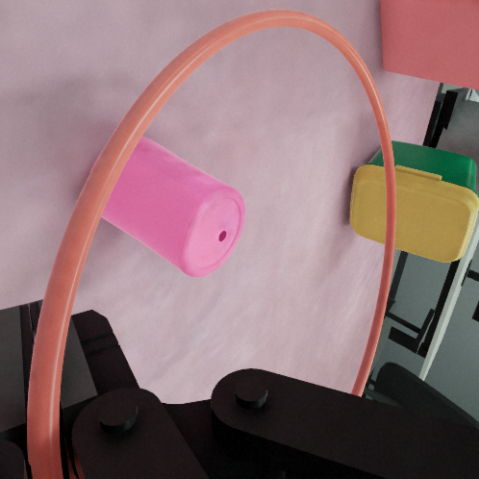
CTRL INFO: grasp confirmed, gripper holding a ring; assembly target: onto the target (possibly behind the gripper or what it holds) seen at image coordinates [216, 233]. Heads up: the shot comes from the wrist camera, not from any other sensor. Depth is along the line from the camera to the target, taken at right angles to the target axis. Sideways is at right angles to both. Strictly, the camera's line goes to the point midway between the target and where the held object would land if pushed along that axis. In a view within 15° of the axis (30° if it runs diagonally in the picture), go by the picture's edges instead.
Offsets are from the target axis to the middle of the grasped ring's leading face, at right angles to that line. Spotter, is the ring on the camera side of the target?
No

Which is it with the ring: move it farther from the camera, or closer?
Move it closer to the camera, 12 mm.

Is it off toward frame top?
No

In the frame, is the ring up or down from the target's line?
It's down from the line in the frame.

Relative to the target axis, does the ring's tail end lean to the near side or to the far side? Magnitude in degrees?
9 degrees to the near side

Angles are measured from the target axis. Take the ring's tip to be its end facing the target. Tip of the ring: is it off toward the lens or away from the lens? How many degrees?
Away from the lens, 9°

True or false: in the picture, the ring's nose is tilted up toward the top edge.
False

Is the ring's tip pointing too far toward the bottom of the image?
Yes

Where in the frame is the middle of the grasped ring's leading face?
[297, 284]

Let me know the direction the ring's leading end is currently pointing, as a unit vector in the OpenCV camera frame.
[-0.82, -0.09, 0.57]

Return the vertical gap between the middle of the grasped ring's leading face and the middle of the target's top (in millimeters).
24

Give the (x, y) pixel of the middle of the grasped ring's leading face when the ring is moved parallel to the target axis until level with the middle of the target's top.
[231, 249]
